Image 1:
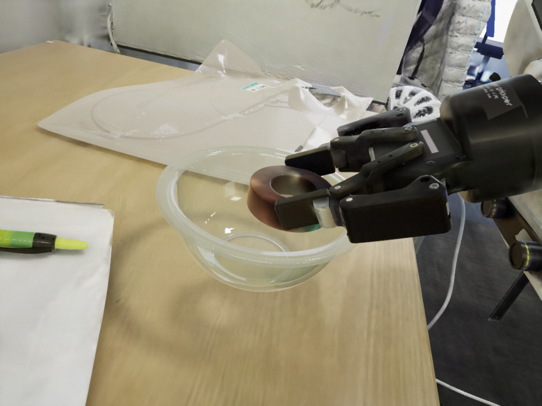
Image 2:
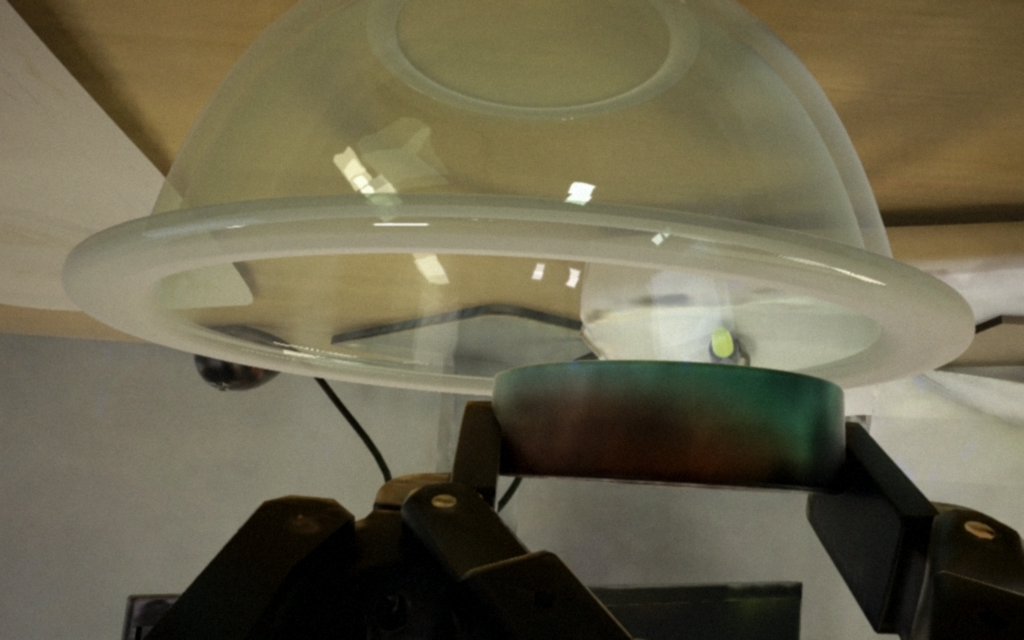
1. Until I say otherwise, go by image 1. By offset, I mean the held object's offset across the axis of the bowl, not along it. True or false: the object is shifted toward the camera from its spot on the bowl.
True

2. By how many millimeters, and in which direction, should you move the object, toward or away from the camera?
29 mm away from the camera

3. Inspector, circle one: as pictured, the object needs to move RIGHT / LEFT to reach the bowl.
Left

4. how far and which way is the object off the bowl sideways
21 mm right
